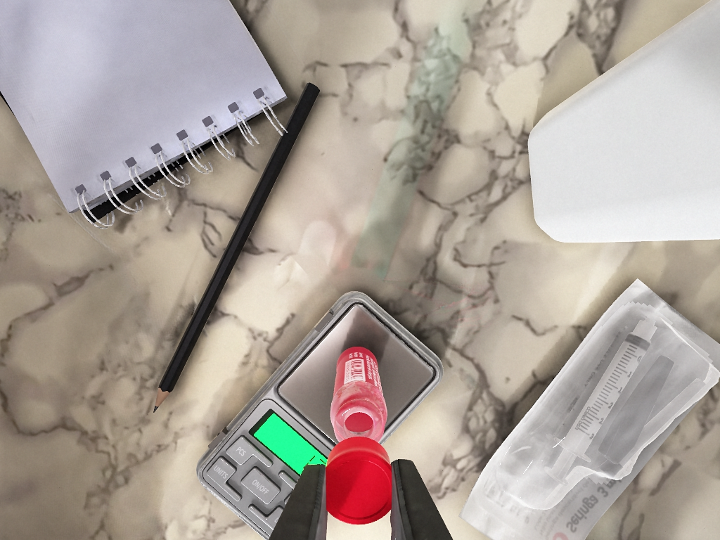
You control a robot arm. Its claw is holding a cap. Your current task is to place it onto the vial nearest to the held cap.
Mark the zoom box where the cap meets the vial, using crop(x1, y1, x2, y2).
crop(290, 380, 450, 540)
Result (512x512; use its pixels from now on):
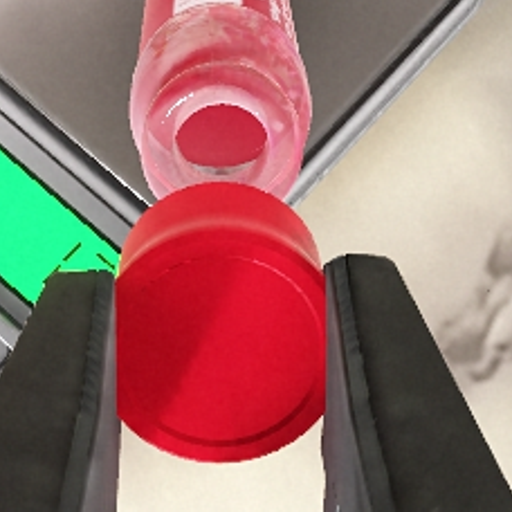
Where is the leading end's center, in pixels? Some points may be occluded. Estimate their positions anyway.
(219, 274)
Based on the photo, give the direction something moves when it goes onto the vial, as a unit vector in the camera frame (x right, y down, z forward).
[-0.02, -0.07, 1.00]
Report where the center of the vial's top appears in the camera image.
(222, 153)
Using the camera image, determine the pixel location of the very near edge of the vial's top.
(219, 73)
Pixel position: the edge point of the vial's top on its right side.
(304, 150)
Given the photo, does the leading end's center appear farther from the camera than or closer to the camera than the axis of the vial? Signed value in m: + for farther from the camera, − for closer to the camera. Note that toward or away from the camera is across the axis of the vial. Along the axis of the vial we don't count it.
0.000
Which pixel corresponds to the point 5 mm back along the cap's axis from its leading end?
(220, 316)
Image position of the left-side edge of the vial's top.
(139, 156)
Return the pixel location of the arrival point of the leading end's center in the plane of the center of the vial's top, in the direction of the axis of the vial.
(216, 151)
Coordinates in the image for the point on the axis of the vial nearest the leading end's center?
(226, 276)
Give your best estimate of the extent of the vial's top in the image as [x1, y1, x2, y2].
[140, 74, 303, 232]
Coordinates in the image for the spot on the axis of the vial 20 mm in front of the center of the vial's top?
(226, 271)
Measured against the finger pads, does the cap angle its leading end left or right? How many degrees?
0°
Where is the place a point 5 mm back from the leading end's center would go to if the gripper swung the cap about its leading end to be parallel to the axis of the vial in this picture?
(220, 312)
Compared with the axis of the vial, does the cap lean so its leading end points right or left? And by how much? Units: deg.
0°
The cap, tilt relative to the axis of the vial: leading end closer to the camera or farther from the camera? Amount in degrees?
Closer, 3°
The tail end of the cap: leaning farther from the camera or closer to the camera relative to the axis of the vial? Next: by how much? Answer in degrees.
Farther, 3°
